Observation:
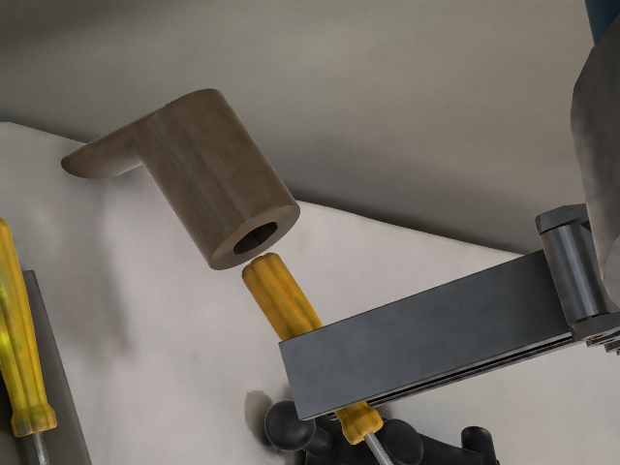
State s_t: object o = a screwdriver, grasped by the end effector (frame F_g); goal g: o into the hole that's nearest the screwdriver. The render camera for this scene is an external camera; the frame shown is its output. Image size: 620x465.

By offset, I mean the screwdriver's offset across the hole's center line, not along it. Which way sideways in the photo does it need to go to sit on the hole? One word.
right
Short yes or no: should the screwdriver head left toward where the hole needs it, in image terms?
No
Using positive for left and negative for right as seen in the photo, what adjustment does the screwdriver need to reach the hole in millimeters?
-3 mm
